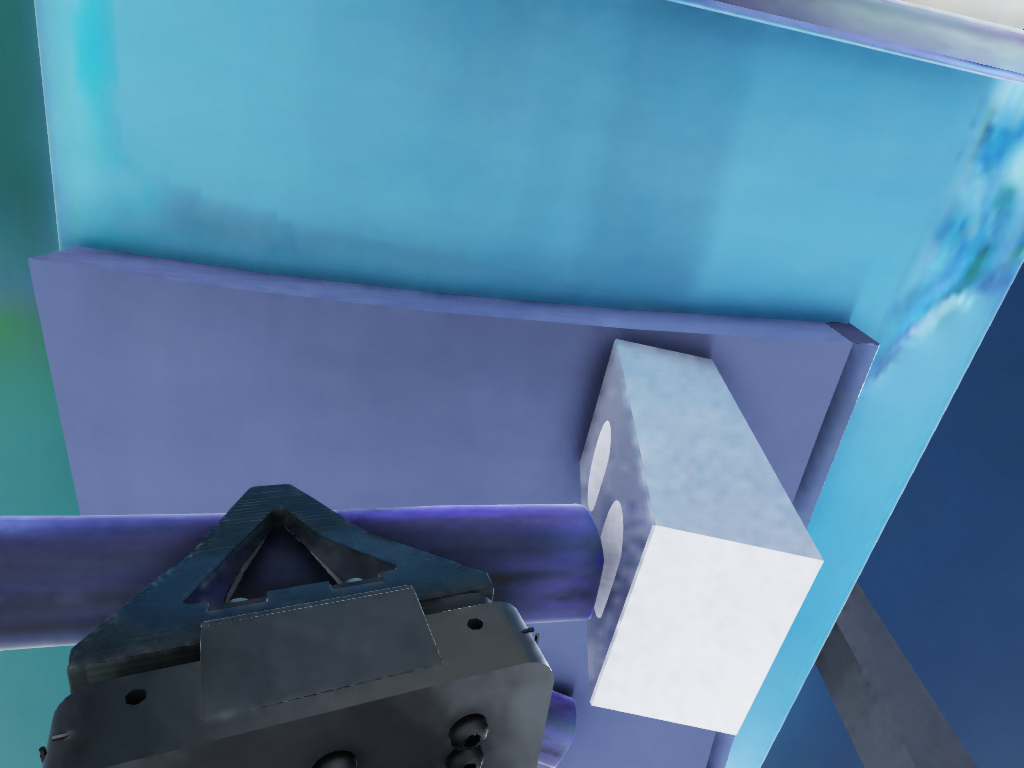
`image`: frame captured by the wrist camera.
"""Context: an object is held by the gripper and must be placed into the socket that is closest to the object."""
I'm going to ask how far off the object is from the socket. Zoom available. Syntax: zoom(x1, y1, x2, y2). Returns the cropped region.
zoom(170, 198, 740, 768)
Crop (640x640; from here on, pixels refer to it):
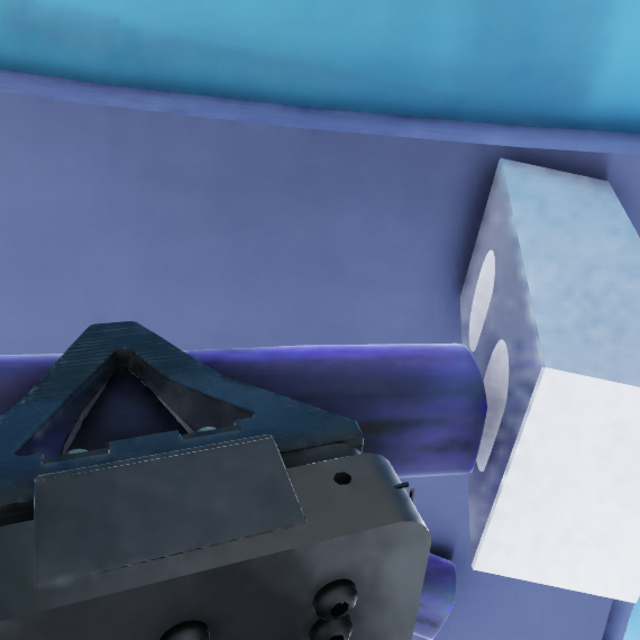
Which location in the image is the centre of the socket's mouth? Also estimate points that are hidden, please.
[491, 404]
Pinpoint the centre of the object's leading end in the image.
[465, 407]
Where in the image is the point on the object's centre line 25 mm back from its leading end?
[375, 410]
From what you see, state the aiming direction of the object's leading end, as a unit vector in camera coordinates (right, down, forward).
[0.97, 0.03, 0.24]
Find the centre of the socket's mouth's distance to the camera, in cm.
20.6 cm
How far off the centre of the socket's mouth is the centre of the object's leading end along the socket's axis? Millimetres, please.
6 mm
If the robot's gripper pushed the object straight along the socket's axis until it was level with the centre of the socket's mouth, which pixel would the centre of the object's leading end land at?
[488, 411]
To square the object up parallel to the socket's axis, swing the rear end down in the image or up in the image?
Up
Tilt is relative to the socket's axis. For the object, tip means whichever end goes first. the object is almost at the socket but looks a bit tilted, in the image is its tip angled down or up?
its tip is angled up.
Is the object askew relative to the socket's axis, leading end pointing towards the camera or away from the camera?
Away
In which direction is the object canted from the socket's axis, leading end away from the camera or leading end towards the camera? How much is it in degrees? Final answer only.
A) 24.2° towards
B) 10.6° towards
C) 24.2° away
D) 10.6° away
D
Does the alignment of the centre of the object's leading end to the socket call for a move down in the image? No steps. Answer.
No
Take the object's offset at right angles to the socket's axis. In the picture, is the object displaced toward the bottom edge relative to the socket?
Yes
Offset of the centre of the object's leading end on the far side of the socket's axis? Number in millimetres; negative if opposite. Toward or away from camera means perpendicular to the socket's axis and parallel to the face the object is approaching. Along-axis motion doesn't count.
+2
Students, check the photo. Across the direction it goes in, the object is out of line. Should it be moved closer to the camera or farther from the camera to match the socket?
Closer
